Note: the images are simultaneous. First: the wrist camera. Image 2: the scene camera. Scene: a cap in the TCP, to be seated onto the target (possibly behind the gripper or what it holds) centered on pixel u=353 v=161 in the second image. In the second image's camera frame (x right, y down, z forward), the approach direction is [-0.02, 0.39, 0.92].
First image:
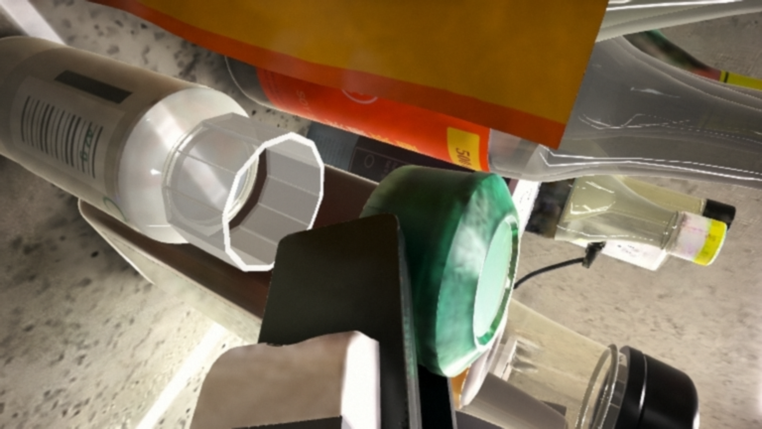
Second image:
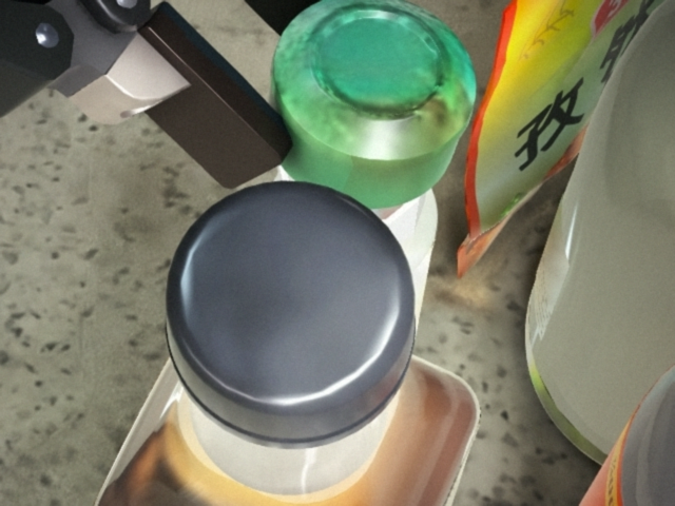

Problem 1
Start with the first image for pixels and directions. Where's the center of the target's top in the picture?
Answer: (279, 204)
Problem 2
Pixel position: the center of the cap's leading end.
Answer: (395, 254)
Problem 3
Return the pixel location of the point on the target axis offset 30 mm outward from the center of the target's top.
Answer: (391, 252)
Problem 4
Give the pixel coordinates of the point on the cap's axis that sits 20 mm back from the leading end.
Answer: (484, 276)
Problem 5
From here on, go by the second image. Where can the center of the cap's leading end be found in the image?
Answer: (359, 128)
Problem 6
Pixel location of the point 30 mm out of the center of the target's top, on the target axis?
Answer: (357, 97)
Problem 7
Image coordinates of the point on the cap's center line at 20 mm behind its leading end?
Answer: (377, 71)
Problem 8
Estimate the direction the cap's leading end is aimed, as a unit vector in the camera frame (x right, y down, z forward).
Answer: [-0.16, 0.50, 0.85]
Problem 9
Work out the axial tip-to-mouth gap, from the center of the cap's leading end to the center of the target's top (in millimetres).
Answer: 28.5 mm
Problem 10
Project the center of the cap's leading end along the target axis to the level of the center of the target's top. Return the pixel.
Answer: (355, 188)
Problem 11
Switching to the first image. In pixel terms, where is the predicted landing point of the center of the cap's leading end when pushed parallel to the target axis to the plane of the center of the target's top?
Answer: (294, 211)
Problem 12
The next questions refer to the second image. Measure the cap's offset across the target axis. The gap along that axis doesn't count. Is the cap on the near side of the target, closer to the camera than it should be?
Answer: Yes
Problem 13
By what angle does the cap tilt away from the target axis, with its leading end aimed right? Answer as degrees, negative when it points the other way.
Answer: -7.3
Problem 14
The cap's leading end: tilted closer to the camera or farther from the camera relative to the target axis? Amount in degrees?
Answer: Closer, 7.7°
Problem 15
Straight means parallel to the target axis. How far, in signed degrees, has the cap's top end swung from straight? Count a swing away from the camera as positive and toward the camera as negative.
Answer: +7.7°
